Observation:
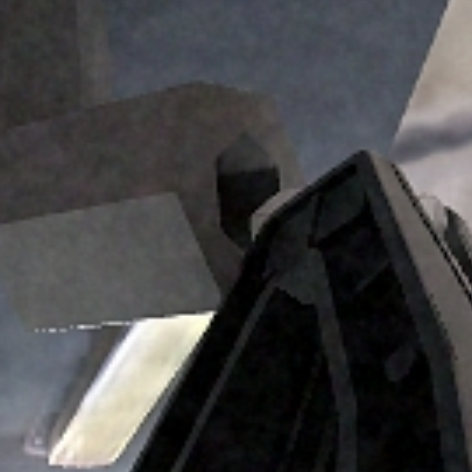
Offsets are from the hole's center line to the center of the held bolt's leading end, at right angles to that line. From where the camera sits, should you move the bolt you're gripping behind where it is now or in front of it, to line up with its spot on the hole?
Behind

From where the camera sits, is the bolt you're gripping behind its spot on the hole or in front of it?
In front

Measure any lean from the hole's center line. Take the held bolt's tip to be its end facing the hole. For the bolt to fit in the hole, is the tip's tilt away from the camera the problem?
Yes

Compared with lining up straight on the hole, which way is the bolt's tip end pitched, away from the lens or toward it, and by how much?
Away from the lens, 14.8°

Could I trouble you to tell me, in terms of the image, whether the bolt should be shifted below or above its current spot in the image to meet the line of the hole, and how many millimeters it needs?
Above, 4.9 mm

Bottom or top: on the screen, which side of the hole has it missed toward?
bottom

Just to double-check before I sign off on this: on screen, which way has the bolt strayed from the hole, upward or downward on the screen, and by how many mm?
Downward, 4.9 mm
